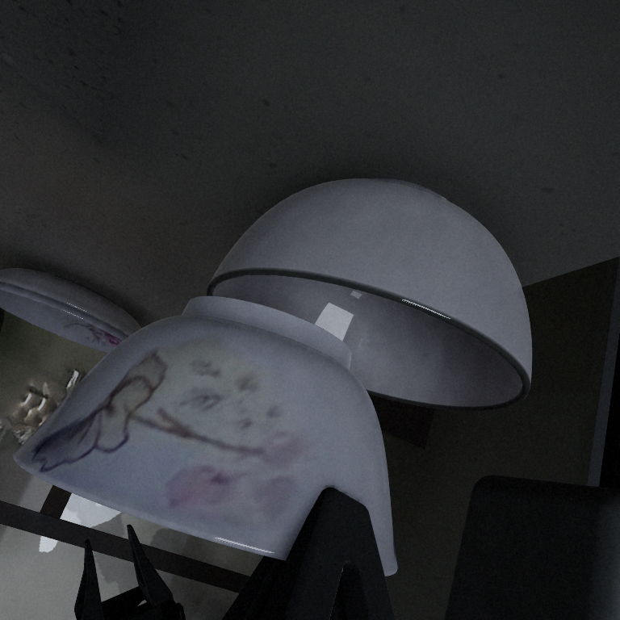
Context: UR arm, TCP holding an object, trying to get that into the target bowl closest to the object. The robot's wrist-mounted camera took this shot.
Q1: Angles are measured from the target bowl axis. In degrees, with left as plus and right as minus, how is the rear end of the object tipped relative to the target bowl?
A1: -2°
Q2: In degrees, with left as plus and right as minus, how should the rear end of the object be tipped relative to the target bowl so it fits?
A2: +2°
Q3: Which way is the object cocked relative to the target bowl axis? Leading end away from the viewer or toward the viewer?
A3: Toward
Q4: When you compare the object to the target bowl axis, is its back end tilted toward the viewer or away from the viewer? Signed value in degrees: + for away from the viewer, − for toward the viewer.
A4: 2
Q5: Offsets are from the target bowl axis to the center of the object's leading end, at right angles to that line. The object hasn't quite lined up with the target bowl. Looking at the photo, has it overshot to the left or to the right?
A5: It has overshot to the left.
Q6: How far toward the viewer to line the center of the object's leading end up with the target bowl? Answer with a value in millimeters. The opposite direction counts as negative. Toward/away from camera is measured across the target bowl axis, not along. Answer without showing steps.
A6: -1.9
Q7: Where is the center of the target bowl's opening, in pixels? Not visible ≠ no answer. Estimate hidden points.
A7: (357, 354)
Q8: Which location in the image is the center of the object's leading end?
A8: (270, 330)
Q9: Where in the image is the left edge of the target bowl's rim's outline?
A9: (211, 302)
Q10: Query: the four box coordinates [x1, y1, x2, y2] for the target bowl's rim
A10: [211, 276, 521, 409]
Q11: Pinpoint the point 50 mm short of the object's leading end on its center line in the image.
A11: (220, 479)
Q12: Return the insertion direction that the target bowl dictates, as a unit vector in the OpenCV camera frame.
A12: [0.32, -0.89, 0.33]
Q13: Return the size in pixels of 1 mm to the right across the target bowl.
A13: 2.9
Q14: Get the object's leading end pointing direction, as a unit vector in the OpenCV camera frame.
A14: [0.28, -0.91, 0.30]
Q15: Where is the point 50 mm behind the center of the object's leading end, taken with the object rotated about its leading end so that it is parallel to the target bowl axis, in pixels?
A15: (214, 477)
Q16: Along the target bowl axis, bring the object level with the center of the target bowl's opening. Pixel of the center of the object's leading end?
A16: (273, 322)
